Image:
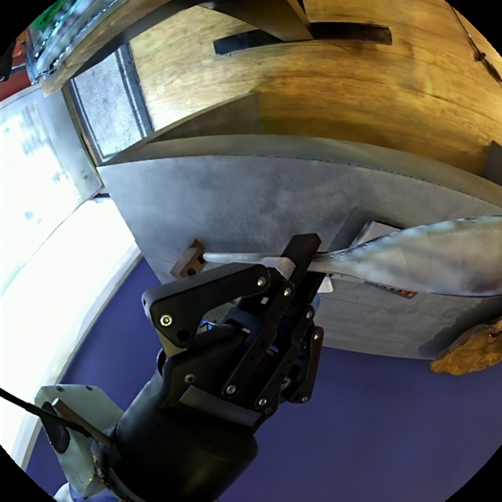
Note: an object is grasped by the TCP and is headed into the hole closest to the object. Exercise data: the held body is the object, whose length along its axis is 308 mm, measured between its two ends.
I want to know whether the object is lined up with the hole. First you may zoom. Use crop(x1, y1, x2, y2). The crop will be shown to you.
crop(140, 210, 240, 310)
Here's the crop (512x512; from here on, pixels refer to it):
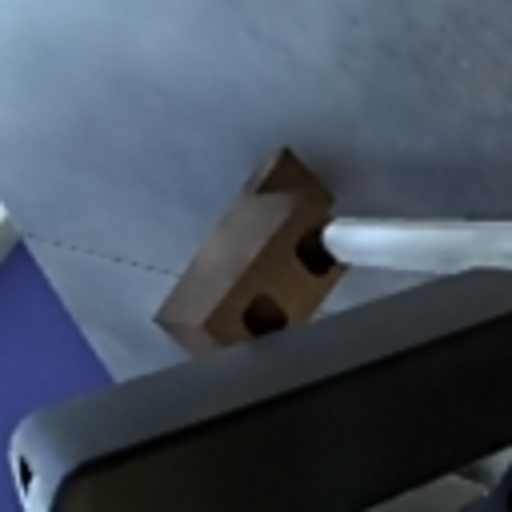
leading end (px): x=341, y=241
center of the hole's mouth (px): x=316, y=252
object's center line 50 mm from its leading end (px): x=434, y=241
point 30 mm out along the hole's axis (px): x=376, y=251
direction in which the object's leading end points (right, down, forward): [-0.57, 0.02, 0.82]
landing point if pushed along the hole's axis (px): x=300, y=242

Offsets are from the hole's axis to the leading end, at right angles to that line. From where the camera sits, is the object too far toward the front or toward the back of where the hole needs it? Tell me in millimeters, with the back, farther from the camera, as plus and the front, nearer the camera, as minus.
-5.1 mm

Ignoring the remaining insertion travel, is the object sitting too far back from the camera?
No.

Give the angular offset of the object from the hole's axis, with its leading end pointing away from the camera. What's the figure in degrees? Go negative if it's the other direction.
+7.6

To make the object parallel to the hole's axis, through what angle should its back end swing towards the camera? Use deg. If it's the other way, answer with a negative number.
-7.6

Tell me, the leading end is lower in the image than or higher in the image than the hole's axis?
higher

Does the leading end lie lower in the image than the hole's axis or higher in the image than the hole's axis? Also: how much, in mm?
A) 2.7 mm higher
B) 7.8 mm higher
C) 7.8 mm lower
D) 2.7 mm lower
A
